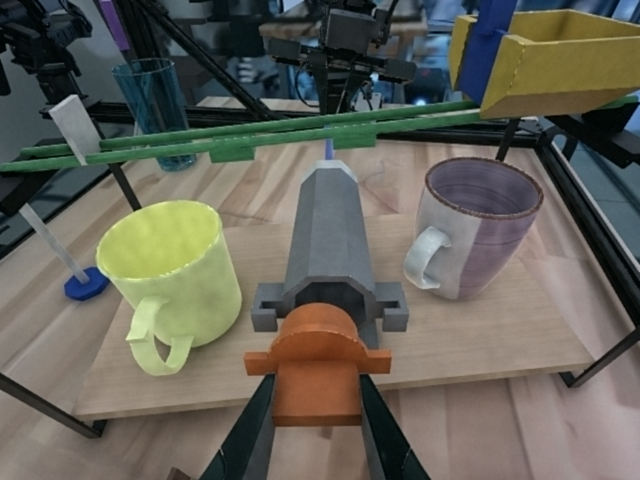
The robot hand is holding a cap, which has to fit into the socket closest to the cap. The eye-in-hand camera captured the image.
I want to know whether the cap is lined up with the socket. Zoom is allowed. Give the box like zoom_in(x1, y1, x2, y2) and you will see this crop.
zoom_in(180, 230, 430, 480)
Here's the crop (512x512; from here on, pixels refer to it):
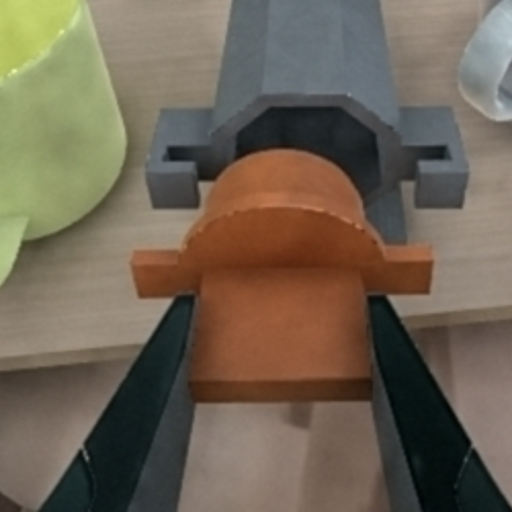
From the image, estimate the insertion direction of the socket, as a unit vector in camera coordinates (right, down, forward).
[0.02, -0.58, 0.82]
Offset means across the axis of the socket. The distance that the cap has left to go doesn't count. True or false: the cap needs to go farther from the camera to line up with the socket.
False
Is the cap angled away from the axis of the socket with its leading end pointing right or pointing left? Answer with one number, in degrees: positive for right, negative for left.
-1
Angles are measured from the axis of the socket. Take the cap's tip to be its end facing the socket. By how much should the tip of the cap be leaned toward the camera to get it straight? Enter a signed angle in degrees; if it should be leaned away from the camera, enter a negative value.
4°
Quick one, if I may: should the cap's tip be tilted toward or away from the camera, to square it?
Toward
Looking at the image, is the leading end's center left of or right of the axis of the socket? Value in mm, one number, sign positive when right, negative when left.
-5.5
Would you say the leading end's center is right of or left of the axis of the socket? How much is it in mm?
Left, 5.5 mm
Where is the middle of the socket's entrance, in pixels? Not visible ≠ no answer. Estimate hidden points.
(306, 164)
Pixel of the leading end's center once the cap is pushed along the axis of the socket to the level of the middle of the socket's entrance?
(284, 171)
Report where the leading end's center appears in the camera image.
(283, 203)
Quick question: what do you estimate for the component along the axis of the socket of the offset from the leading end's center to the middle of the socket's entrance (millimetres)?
10.1 mm
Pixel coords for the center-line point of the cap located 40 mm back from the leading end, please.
(281, 360)
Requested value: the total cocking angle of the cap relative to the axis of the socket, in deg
4°
